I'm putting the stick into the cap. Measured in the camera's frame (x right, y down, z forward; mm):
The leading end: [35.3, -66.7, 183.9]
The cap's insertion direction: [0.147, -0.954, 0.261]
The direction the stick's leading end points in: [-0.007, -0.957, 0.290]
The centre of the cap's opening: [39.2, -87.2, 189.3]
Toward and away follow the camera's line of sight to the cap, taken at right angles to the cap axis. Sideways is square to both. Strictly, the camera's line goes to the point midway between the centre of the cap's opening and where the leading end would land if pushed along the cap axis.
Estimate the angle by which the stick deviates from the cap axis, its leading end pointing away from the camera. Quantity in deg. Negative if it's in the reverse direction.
1
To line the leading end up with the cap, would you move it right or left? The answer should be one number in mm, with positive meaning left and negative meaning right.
-0.8
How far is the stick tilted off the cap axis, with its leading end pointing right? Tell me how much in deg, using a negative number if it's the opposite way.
-9
